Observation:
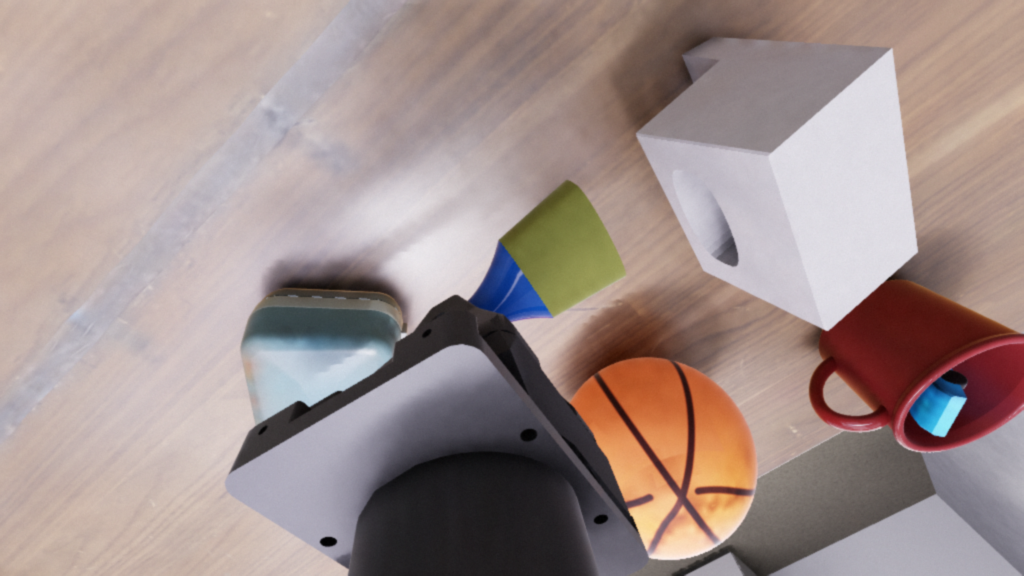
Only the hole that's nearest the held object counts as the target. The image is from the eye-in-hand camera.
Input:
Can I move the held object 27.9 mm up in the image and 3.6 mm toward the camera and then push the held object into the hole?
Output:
No. That move goes the wrong way. Tilt the held object's rear end 5° down in the image, pivoting on its leading end. Shift the held object 27.9 mm down in the image and 3.6 mm toward the camera. Then push it straight in.
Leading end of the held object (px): (596, 230)
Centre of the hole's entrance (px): (705, 220)
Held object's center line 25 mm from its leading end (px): (551, 263)
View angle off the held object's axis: 77°
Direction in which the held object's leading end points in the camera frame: [0.81, -0.59, 0.01]
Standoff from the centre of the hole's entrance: 36.9 mm
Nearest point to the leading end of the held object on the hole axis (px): (641, 276)
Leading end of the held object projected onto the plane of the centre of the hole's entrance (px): (659, 176)
